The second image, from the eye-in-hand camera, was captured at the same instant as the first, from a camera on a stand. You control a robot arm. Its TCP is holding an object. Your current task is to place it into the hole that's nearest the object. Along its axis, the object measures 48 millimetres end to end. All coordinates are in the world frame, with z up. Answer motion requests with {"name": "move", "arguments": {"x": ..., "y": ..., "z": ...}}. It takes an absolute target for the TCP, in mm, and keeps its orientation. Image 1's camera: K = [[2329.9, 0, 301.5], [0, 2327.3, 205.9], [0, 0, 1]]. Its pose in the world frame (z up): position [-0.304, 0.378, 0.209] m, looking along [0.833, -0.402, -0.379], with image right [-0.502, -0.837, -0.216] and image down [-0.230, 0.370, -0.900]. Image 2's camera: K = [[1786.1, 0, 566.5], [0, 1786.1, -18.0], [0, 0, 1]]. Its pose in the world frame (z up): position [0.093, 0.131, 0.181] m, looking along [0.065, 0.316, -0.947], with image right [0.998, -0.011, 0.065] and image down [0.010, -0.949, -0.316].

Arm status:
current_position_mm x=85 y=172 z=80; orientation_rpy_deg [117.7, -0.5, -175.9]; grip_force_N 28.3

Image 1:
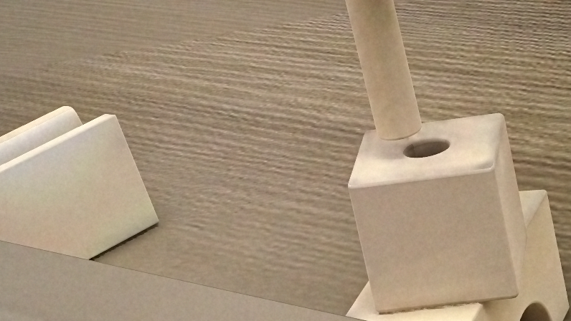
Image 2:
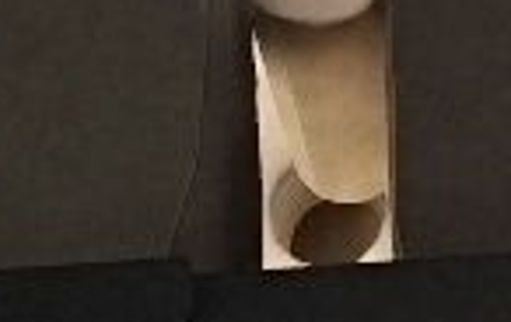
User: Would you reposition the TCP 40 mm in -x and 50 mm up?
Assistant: {"name": "move", "arguments": {"x": 45, "y": 172, "z": 130}}

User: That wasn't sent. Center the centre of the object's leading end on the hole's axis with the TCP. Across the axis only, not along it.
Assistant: {"name": "move", "arguments": {"x": 83, "y": 168, "z": 80}}
